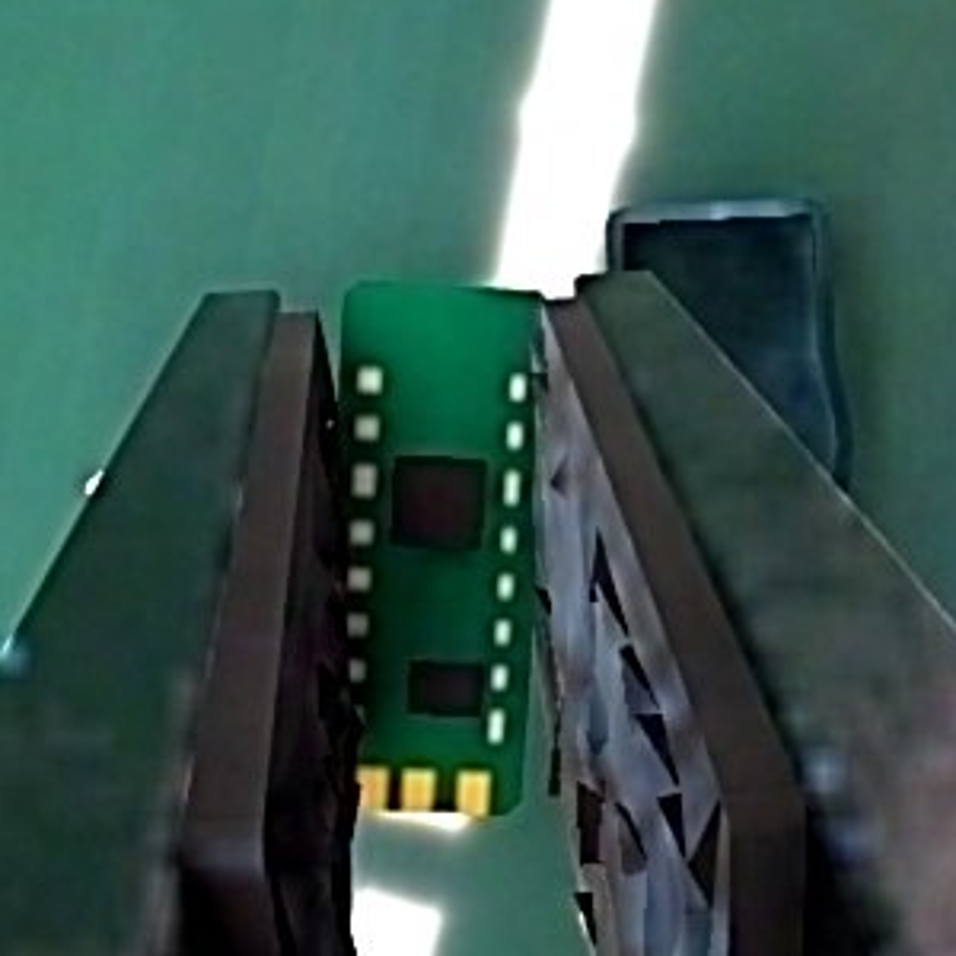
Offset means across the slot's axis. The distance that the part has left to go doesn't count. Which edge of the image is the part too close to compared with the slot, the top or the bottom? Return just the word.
bottom
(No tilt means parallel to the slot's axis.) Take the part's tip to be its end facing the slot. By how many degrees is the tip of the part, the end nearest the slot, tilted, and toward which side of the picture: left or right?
14° to the left
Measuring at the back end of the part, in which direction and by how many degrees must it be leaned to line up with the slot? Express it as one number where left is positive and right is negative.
+14°
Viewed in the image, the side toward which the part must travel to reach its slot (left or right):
Right
